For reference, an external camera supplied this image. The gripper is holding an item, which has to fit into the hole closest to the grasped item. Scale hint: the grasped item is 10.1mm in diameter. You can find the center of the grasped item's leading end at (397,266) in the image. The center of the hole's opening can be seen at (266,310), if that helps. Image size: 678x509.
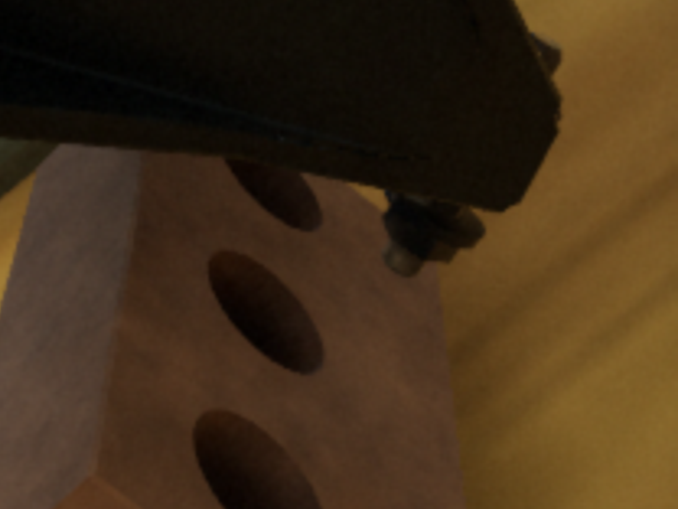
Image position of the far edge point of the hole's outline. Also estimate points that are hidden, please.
(290,290)

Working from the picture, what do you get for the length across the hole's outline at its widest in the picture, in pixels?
159 px

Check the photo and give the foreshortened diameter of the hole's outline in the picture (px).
66 px

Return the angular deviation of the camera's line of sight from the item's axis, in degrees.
68.0 degrees

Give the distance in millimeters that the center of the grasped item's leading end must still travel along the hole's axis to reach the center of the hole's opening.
14.2 mm

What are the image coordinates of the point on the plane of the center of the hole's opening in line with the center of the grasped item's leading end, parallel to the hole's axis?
(299,349)

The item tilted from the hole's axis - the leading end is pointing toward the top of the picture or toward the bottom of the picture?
Down

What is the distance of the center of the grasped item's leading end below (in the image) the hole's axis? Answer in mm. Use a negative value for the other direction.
+5.1

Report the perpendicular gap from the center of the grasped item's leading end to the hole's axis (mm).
5.1 mm
